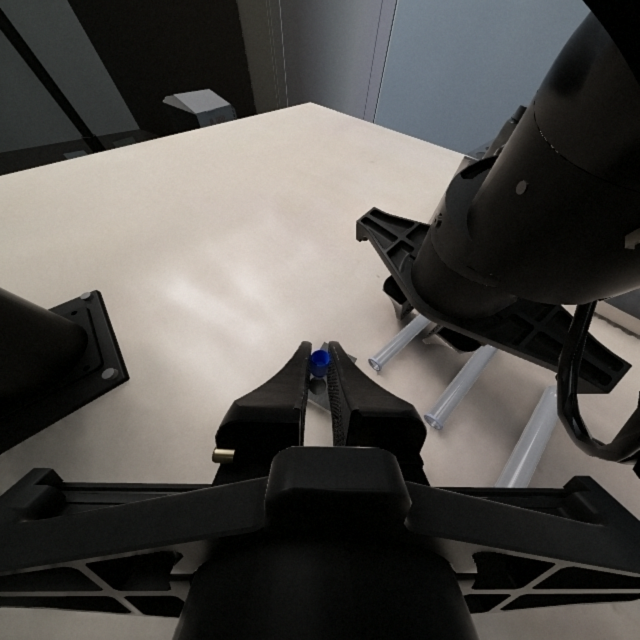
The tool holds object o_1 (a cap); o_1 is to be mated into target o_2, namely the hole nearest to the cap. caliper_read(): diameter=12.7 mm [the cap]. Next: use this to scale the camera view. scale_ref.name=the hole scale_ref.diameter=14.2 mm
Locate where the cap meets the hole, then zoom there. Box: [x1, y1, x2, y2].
[280, 330, 380, 430]
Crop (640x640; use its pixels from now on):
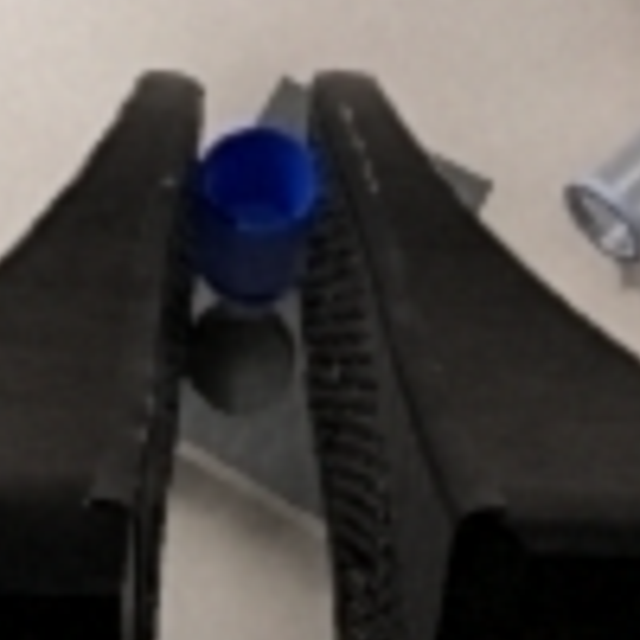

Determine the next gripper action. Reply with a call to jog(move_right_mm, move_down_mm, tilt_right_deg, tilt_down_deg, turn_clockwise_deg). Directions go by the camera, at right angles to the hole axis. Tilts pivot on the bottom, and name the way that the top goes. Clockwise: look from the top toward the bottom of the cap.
jog(-0.5, 1.5, -1, 14, 0)

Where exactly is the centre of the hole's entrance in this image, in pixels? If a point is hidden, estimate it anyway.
(239, 354)

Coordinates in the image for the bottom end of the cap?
(250, 266)

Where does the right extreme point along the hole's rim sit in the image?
(296, 355)

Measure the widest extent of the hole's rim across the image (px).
117

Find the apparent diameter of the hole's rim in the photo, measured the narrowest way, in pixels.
113

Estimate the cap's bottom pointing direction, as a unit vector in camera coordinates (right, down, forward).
[-0.05, 0.71, 0.71]

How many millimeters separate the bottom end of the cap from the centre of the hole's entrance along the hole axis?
Unclear when looking along the axis: roughly 19 to 37 mm. A side view would help.

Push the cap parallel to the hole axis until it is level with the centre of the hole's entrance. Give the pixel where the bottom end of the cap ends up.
(243, 342)
